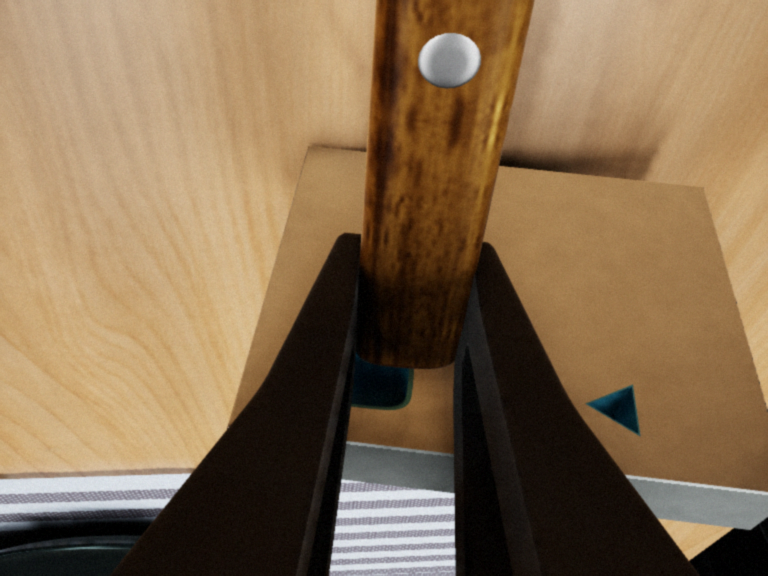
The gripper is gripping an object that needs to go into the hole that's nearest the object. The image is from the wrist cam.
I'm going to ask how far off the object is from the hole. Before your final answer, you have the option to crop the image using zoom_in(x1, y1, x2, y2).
zoom_in(170, 140, 570, 540)
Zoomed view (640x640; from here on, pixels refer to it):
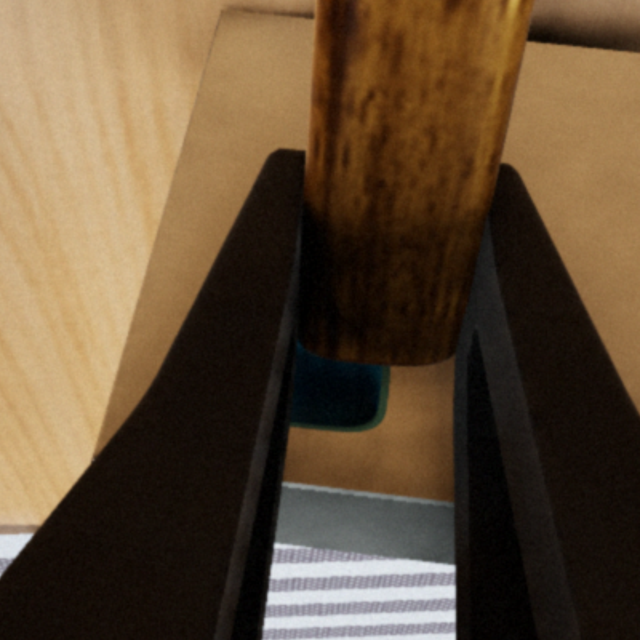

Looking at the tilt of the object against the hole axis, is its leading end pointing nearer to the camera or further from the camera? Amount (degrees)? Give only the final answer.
0 deg

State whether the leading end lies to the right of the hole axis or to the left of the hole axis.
Right

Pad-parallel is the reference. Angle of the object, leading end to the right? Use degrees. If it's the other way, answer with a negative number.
0
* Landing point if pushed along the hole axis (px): (370, 390)
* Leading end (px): (377, 337)
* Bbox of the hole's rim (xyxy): [217, 334, 381, 427]

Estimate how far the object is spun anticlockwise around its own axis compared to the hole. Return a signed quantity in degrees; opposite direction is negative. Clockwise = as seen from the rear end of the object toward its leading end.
4
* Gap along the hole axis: 10.6 mm
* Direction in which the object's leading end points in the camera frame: [-0.05, 0.63, 0.77]

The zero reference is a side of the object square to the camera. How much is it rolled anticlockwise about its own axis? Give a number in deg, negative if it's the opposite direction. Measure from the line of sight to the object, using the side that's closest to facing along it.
5
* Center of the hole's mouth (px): (300, 379)

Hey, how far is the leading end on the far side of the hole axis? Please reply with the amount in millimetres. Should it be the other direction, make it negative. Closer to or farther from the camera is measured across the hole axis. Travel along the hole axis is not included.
-0.8
